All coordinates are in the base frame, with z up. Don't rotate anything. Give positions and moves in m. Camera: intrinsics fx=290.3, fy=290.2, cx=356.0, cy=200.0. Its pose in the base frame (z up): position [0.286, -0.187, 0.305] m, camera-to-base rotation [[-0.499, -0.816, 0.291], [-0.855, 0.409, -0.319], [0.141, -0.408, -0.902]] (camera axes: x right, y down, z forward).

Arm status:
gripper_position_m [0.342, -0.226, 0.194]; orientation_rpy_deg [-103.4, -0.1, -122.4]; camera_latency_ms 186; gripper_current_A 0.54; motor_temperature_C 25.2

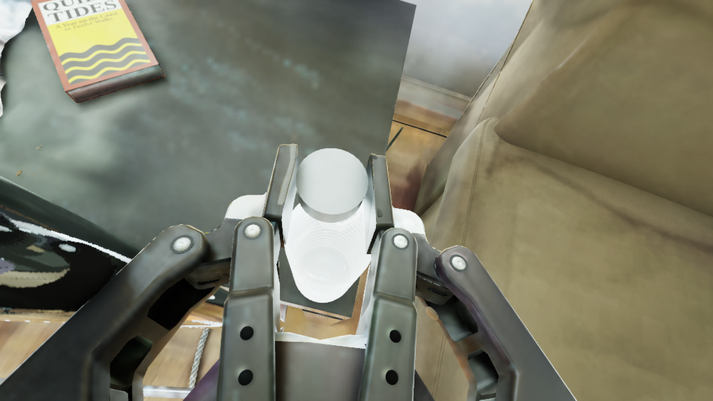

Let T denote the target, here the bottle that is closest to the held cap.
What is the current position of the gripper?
[0.342, -0.226, 0.194]
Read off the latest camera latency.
186 ms
